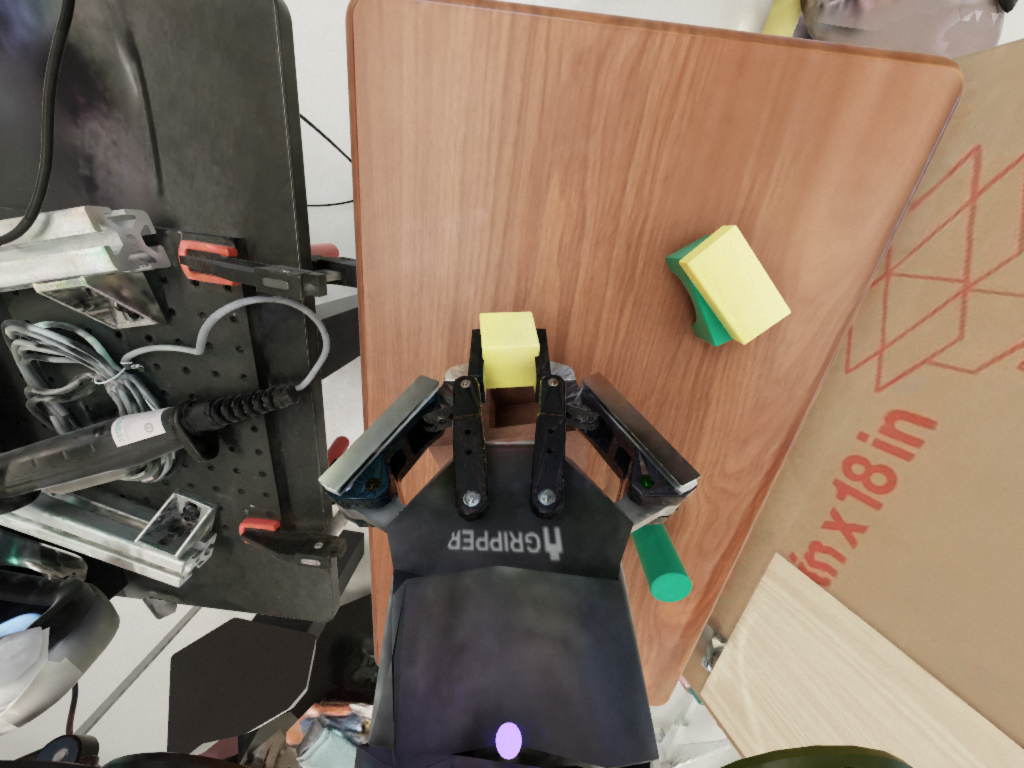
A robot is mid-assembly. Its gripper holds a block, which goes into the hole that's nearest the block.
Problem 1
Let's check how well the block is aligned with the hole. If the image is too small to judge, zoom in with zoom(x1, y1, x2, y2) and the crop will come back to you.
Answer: zoom(410, 270, 600, 460)
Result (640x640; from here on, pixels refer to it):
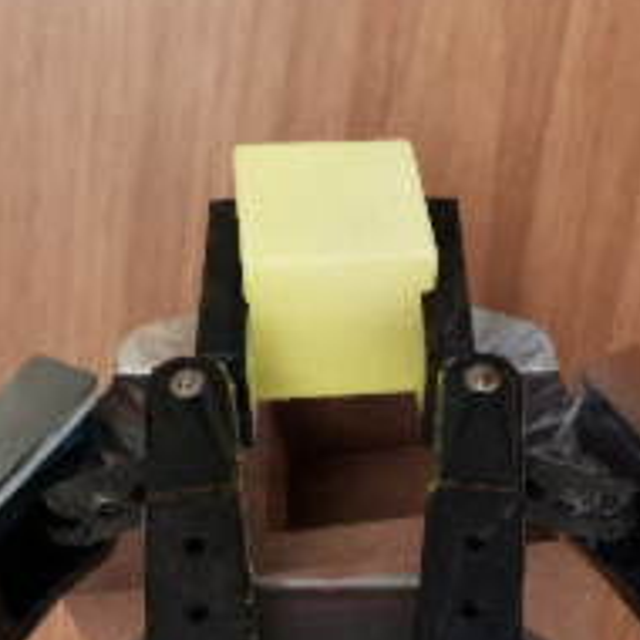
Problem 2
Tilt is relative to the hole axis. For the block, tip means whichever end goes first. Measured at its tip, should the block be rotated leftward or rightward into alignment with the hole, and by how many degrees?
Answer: Rightward, 11°
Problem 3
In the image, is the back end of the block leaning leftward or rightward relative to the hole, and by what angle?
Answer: Rightward, 11°
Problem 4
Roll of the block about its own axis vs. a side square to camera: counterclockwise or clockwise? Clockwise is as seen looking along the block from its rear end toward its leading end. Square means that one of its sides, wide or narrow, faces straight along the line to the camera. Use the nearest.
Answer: Counterclockwise
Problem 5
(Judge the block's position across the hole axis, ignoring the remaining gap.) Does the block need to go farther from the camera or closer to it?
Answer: Closer to the camera, by 7.0 mm.
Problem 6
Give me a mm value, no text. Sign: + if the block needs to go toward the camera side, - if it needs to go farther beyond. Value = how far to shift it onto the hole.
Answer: 7.0
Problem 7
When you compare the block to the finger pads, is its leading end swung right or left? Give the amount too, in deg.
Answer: 2 degrees left
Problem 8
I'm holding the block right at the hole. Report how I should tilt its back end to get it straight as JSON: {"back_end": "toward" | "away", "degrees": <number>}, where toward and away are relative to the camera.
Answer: {"back_end": "away", "degrees": 4}
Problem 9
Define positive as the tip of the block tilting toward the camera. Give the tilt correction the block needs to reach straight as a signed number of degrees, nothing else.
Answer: 4
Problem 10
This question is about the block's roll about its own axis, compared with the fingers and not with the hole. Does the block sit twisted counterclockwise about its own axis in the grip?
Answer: Yes
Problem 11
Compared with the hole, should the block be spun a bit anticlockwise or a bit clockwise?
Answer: clockwise
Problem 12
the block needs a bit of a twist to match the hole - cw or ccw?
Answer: cw
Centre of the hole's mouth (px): [353, 453]
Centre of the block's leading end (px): [330, 334]
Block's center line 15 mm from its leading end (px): [332, 266]
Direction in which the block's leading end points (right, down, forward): [-0.03, 0.69, 0.72]
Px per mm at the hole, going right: 5.6
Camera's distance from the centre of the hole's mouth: 20.9 cm
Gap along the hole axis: 22.4 mm
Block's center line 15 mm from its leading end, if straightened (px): [314, 265]
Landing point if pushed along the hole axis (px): [352, 425]
